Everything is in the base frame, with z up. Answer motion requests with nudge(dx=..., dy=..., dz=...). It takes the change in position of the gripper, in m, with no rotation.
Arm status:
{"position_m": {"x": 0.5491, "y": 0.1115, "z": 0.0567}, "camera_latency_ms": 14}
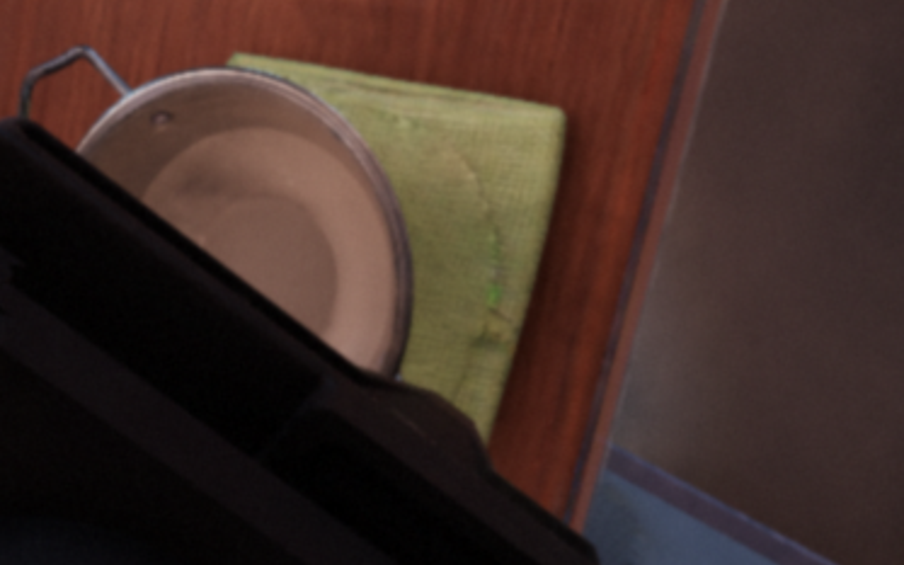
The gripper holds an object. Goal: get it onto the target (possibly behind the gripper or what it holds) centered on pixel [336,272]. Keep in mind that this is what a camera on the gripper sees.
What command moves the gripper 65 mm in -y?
nudge(dx=0.0000, dy=-0.0650, dz=0.0000)
